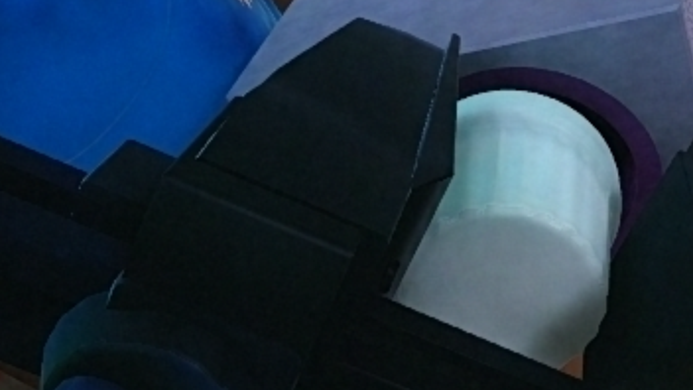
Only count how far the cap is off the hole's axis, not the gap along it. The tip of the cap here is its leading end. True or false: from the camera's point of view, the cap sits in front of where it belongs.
True
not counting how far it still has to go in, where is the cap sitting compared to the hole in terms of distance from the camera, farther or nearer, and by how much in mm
nearer, 2.6 mm
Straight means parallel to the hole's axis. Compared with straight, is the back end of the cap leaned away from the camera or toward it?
Toward the camera
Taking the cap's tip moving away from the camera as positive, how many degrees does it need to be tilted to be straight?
-14°
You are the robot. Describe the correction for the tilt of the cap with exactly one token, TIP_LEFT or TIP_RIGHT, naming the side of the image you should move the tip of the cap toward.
TIP_RIGHT
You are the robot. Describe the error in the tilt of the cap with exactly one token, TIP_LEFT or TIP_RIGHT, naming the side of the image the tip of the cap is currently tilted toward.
TIP_LEFT
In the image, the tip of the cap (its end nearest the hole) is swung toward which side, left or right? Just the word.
left
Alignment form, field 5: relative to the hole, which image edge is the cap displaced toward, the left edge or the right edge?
Left edge
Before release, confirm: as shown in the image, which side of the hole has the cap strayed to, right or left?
Left
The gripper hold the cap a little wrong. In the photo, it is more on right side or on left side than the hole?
Left side
